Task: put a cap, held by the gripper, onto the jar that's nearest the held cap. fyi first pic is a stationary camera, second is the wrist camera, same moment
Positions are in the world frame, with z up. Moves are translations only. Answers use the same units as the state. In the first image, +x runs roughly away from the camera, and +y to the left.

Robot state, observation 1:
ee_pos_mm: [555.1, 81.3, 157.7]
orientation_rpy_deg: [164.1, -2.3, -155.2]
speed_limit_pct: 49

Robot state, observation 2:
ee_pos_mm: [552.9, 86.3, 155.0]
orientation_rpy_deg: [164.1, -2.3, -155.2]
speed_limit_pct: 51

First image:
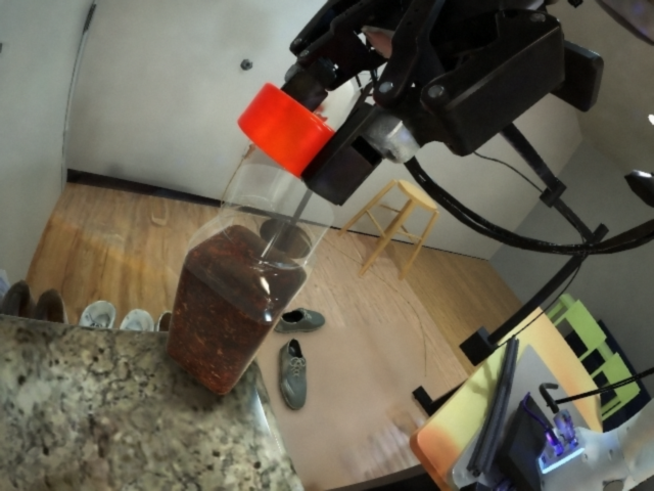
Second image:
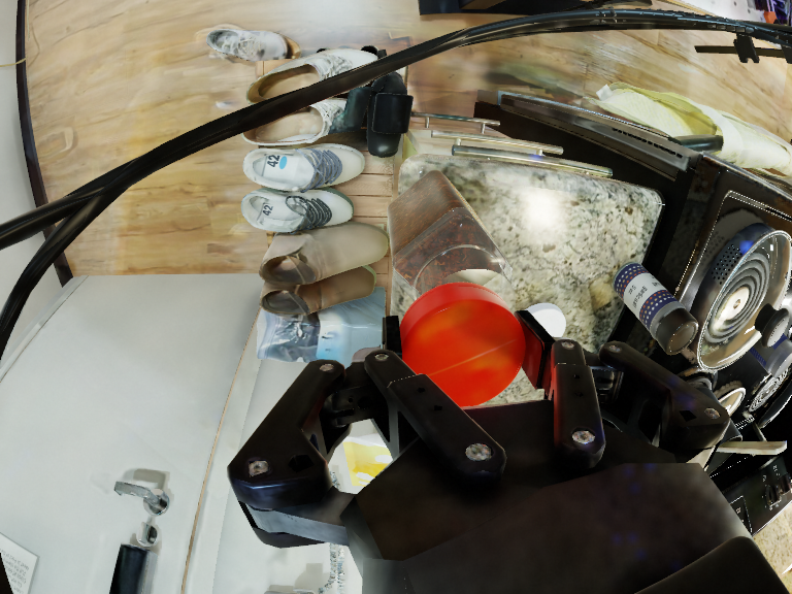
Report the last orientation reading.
[164.1, -2.3, -155.2]
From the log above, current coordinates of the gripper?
[552.9, 86.3, 155.0]
